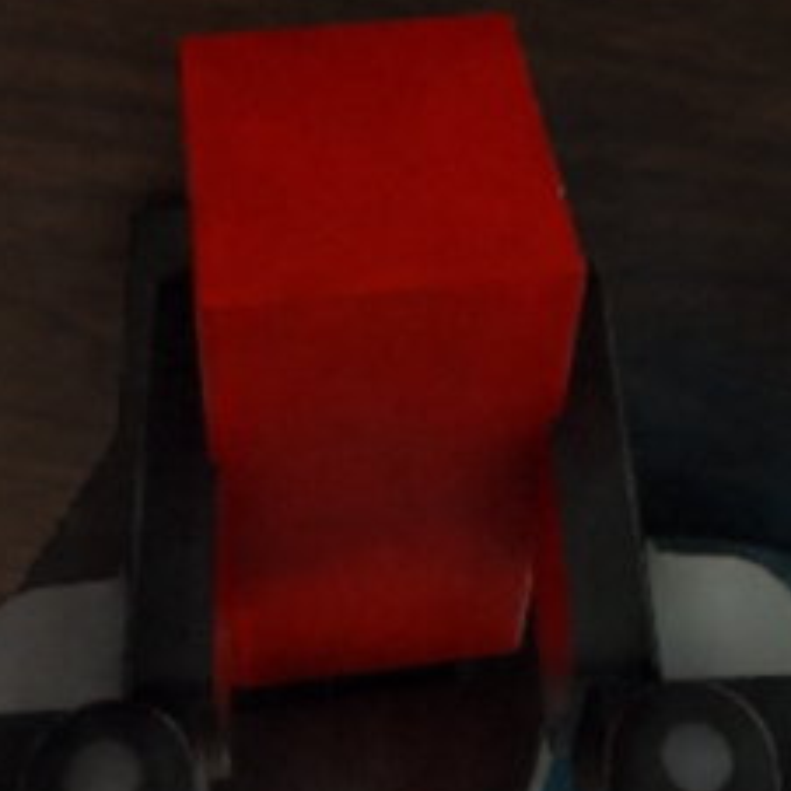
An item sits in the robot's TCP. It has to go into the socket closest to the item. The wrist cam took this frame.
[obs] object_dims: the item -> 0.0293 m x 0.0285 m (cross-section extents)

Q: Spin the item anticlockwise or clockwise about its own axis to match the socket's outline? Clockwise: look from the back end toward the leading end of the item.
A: Anticlockwise
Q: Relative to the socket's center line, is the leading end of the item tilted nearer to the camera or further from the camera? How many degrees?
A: Further, 6°
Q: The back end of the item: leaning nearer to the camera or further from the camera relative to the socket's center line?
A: Nearer
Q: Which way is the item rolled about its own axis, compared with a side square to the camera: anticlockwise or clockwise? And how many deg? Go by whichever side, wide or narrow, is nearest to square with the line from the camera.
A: Anticlockwise, 9°
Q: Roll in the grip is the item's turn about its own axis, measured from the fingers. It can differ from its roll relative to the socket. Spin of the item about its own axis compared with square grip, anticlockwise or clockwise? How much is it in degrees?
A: Anticlockwise, 6°
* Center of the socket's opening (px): x=315, y=569
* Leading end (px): x=359, y=541
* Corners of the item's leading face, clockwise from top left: x=211, y=437, x=468, y=409, x=521, y=655, x=231, y=694
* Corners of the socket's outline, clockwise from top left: x=164, y=472, x=424, y=441, x=482, y=676, x=185, y=720
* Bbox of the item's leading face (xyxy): [211, 409, 521, 694]
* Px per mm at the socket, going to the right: 9.5
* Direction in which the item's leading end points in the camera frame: [-0.04, 0.71, 0.70]
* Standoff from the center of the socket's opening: 5.0 mm
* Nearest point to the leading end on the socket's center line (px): x=315, y=539
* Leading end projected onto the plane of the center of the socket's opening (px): x=357, y=570
